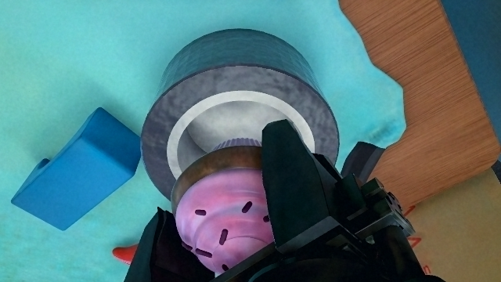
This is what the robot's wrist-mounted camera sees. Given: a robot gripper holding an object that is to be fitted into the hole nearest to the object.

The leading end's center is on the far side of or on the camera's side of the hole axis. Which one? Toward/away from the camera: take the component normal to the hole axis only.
Far side

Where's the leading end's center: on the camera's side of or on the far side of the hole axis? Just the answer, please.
Far side

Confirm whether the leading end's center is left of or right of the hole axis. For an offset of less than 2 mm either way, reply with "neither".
neither

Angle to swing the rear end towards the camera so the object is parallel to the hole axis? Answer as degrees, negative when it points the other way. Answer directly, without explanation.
-1
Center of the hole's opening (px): (241, 157)
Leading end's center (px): (242, 166)
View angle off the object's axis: 38 degrees
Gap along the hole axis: 3 mm
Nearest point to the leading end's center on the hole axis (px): (241, 161)
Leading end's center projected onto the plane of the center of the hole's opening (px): (242, 162)
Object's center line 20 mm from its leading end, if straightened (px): (243, 200)
